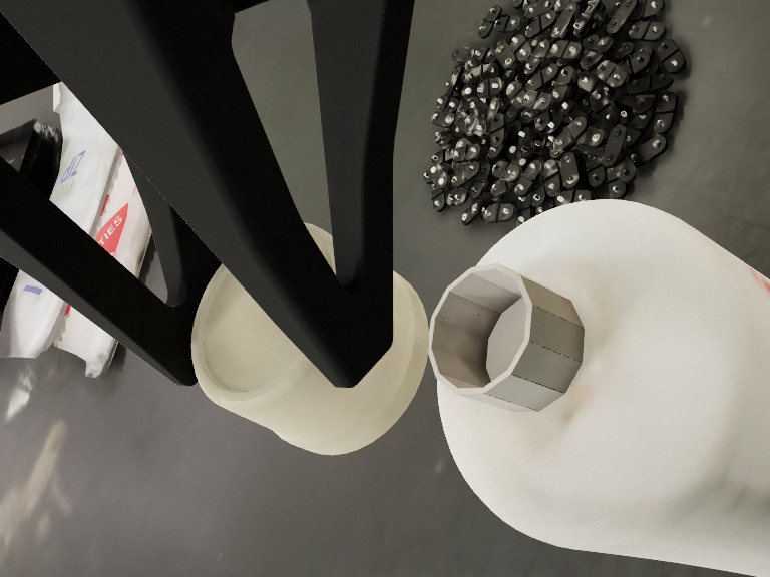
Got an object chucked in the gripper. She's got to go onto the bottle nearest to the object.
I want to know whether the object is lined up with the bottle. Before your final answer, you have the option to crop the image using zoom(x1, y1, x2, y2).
zoom(170, 137, 610, 577)
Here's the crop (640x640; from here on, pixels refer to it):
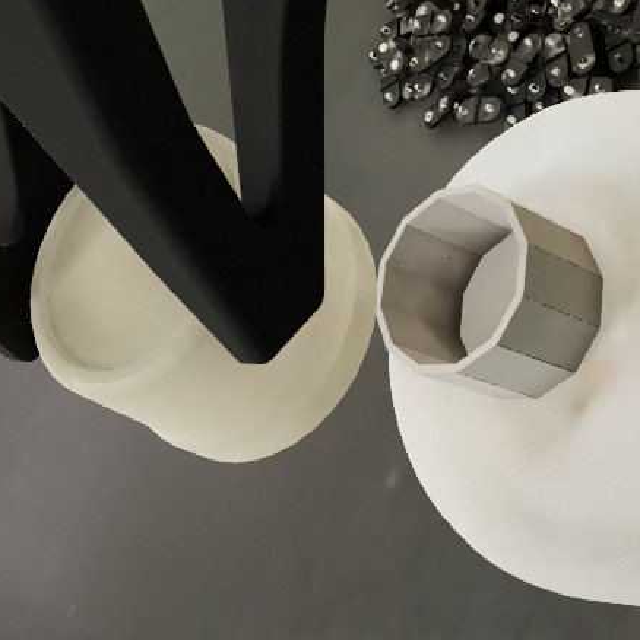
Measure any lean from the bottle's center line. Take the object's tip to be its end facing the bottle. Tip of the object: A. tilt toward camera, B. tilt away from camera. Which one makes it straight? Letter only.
A
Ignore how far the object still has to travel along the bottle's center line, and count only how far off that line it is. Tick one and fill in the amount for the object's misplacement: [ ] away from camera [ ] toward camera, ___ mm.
Toward camera, 5.7 mm
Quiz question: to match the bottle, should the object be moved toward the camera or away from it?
Away from it
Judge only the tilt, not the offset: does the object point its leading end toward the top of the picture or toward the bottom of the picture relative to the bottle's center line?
down
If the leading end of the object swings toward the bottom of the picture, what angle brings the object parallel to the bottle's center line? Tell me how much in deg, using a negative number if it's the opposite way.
-9
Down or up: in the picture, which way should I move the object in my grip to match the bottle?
up
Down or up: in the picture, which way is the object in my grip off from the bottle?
down
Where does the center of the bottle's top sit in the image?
(446, 277)
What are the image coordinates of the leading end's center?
(257, 321)
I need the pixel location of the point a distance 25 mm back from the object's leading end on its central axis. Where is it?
(133, 250)
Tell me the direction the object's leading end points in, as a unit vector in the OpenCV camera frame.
[0.57, 0.41, 0.72]
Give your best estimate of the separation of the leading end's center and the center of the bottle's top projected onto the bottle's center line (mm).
38.2 mm
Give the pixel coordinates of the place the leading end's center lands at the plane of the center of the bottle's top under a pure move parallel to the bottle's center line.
(439, 378)
